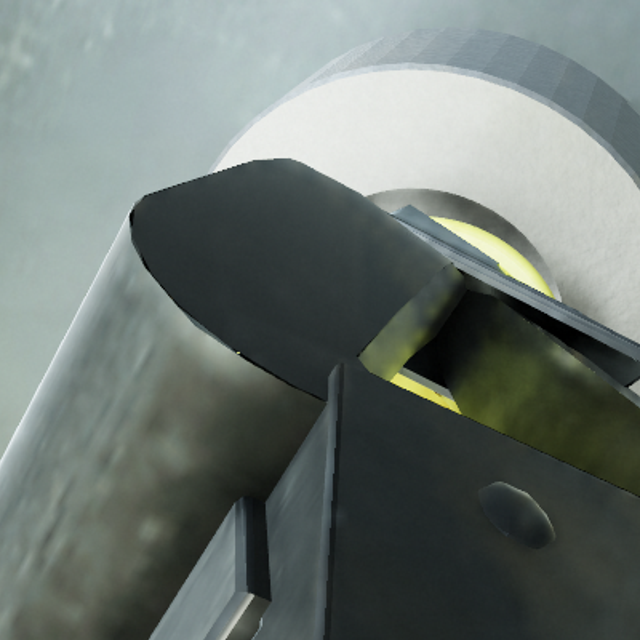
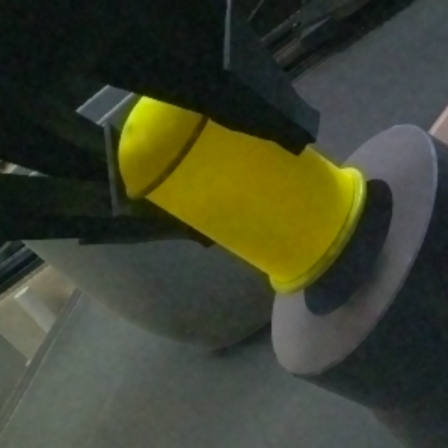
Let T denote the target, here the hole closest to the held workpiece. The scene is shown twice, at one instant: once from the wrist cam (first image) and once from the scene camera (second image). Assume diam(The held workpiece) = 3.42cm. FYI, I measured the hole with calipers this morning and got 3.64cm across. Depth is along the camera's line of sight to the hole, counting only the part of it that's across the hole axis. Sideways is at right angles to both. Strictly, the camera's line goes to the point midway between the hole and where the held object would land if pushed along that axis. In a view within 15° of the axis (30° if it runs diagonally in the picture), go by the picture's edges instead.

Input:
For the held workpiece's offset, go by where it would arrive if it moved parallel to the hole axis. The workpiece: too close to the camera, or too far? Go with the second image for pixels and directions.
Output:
Too close

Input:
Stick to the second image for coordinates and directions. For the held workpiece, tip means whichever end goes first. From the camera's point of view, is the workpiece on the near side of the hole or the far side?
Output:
The near side.

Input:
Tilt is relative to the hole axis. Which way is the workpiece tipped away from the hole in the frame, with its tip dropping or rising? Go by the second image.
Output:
dropping

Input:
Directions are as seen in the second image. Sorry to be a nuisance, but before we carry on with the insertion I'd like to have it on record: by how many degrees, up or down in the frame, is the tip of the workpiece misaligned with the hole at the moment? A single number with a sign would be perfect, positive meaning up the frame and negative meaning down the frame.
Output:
-6°

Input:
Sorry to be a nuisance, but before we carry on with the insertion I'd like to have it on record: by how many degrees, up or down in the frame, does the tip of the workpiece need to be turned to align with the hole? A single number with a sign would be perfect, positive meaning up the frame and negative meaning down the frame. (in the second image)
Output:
+6°
